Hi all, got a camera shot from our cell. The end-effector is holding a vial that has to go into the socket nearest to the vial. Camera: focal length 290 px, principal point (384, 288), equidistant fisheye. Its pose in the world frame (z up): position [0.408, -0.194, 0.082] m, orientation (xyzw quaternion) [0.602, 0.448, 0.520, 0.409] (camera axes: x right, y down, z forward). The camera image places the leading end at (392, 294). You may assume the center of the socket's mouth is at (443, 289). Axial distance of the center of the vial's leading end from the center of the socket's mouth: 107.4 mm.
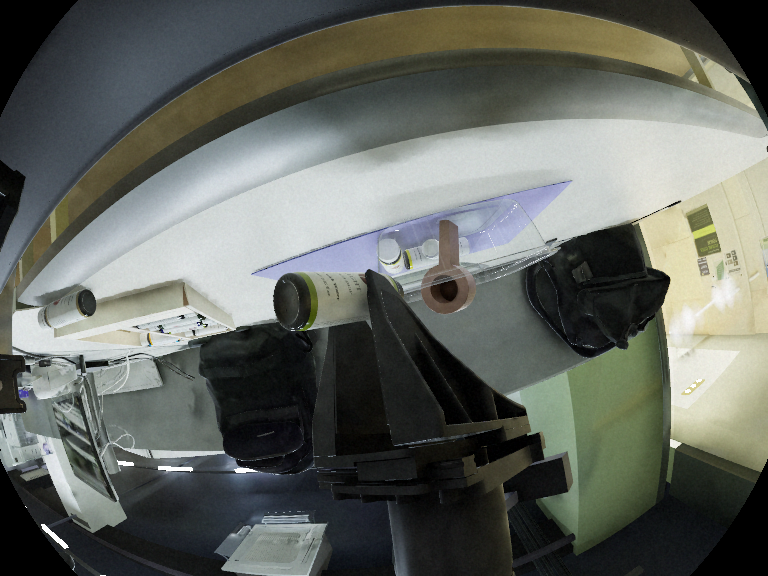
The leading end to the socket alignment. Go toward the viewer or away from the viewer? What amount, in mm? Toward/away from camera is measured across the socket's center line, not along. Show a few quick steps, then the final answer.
Leading end at (392, 294), socket at (443, 289)
Gap along the axis ≈ 107.4 mm
Pushed straight in, it lands at (448, 289)
Its miss has a component of 4.7 px toward the viewer
Scale that way ≈ 1.05 px/mm
Offset = 4.7 / 1.05 = 4.5 mm
Answer: Away, 4.5 mm
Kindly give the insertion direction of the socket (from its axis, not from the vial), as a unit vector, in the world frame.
[0.89, 0.46, 0.00]
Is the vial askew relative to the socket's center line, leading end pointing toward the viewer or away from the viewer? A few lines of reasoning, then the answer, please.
Leading end at (392, 294)
50 mm back along its center line: (324, 299)
If it were straight, that would be at (335, 298)
The difference has a component of 11.4 px away from the viewer
At about 1.76 px/mm, that's 11.4 / 1.76 = 6.5 mm
Its rear end leans asin(6.5 / 50) = 7° that way, so its leading end points toward the viewer
Answer: Toward
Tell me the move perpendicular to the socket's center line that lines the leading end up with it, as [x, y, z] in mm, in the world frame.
[2.0, -3.8, -1.4]
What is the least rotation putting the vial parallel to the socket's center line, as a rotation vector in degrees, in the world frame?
[-1, 2, -7]
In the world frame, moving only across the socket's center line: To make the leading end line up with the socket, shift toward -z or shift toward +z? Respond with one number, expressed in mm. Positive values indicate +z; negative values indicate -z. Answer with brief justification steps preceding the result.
Move toward the bottom of the picture ≈ -0.4 mm, along [0.10, -0.18, 0.98]
Move away from the viewer ≈ 4.5 mm, along [0.45, -0.87, -0.21]
z: -0.4 × 0.98 + 4.5 × -0.21 = -1.3 mm
Answer: -1.3
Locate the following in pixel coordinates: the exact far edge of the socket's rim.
(430, 290)
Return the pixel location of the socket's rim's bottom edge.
(445, 303)
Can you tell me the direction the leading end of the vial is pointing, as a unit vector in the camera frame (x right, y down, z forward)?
[0.61, -0.03, 0.79]
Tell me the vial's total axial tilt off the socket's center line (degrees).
7°
